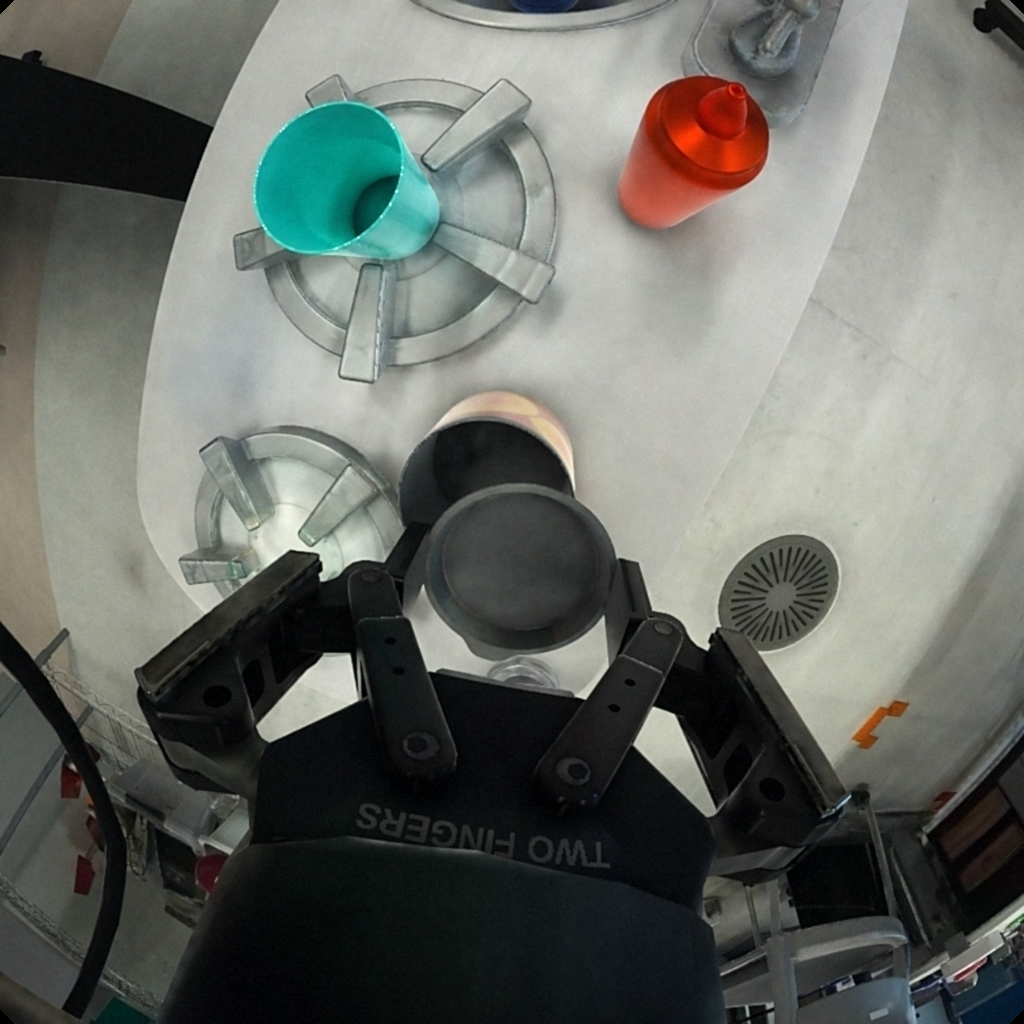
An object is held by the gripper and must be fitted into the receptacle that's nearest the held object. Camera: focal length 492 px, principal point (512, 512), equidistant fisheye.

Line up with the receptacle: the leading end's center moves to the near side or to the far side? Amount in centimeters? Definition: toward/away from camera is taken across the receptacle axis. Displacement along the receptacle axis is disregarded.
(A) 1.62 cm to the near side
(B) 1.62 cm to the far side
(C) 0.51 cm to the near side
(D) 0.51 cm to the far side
A
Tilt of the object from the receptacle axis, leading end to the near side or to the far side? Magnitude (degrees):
0.0°
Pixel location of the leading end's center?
(520, 564)
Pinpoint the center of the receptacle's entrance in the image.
(484, 506)
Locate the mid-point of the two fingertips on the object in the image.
(522, 556)
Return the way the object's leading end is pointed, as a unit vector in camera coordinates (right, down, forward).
[0.06, -0.38, 0.92]
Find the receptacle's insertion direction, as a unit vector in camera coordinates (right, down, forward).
[0.08, -0.38, 0.92]
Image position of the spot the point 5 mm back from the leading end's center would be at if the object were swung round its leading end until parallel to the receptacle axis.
(519, 571)
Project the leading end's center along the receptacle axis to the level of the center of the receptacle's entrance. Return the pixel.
(520, 557)
